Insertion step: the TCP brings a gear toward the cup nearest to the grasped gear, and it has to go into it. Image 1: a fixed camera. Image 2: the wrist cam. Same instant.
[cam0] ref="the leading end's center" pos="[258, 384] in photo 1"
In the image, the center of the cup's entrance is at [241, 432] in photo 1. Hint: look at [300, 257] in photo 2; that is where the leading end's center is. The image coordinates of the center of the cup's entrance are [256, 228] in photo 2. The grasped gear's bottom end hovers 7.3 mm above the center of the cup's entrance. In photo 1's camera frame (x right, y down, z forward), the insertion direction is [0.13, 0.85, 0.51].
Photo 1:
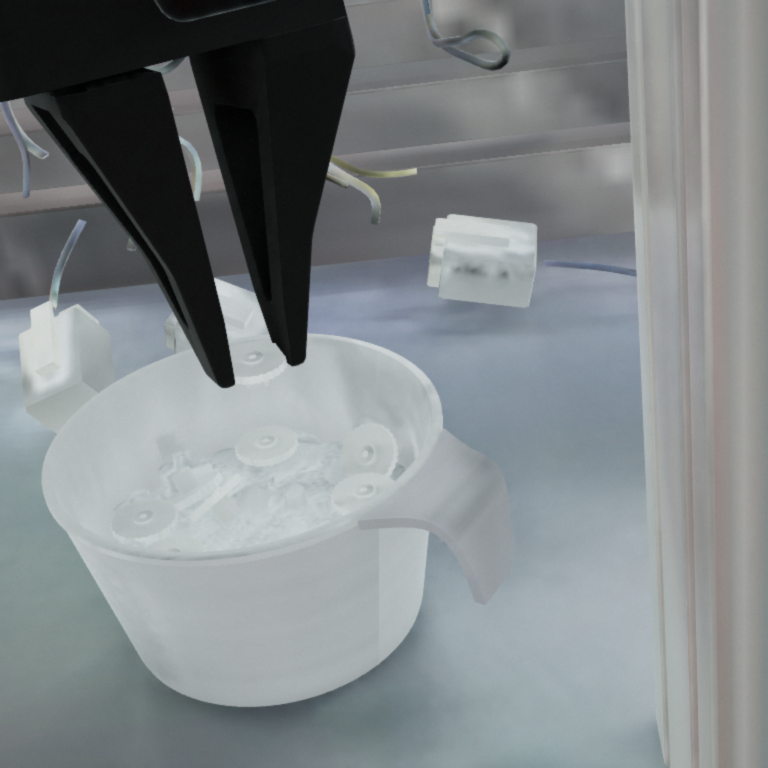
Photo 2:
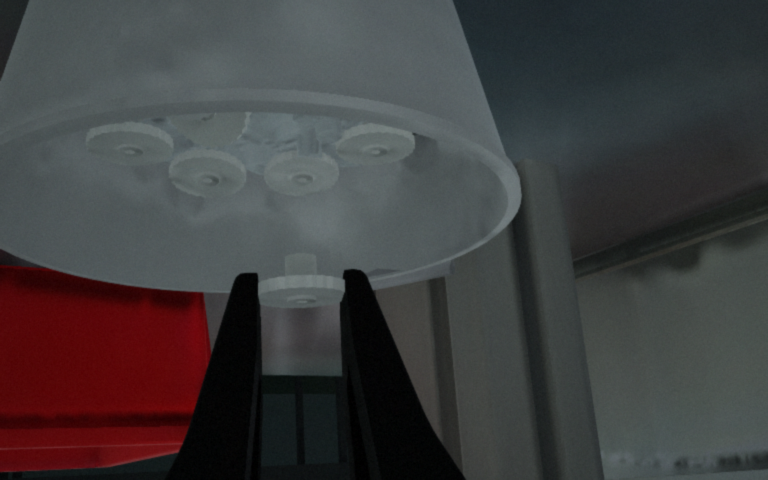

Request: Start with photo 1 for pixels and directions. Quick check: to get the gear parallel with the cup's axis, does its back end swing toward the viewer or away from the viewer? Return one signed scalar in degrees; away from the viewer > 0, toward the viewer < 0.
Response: 1
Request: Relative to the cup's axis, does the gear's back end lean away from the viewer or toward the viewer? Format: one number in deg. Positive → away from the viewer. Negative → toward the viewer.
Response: -1
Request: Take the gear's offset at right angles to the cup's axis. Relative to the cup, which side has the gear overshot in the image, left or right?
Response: Right
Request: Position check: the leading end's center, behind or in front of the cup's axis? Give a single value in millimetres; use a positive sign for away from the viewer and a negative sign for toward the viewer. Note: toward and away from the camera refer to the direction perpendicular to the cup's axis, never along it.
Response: 7.6
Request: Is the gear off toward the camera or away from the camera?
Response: away from the camera
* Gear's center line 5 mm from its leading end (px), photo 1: [254, 366]
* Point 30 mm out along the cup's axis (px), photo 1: [217, 319]
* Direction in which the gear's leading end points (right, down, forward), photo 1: [0.12, 0.84, 0.53]
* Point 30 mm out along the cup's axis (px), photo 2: [258, 400]
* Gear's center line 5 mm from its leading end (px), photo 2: [301, 286]
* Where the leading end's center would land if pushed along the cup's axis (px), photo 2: [299, 216]
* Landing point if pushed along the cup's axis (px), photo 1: [263, 410]
